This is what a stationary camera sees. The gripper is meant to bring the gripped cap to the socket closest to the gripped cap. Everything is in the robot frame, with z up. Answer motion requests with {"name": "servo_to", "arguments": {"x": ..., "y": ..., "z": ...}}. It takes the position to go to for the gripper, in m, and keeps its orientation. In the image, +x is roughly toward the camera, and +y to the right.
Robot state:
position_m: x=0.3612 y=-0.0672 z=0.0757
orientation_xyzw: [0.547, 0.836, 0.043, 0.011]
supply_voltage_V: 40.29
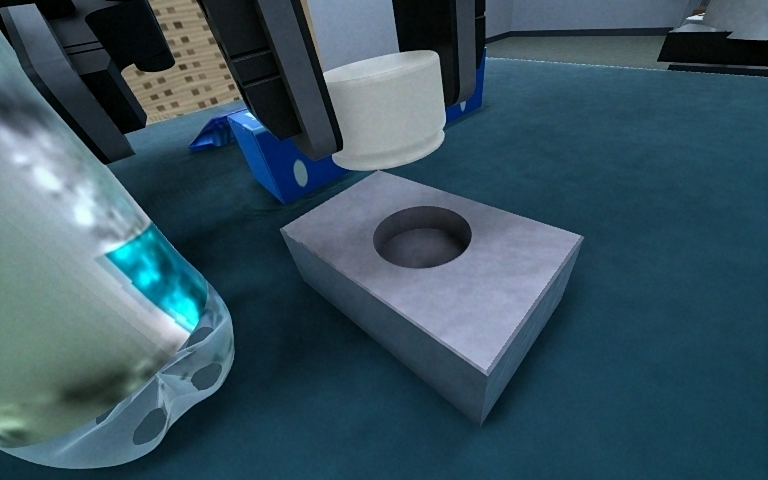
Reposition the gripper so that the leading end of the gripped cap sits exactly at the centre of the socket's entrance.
{"name": "servo_to", "arguments": {"x": 0.3598, "y": -0.0601, "z": 0.0426}}
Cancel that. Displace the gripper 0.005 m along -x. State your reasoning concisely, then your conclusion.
Now at x=0.3612 y=-0.0672 z=0.0757
Move by x=-0.0050 y=0.0000 z=0.0000
x: 0.3612 - 0.0050 = 0.3562
y: -0.0672 + 0.0000 = -0.0672
z: 0.0757 + 0.0000 = 0.0757
=> {"name": "servo_to", "arguments": {"x": 0.3562, "y": -0.0672, "z": 0.0757}}
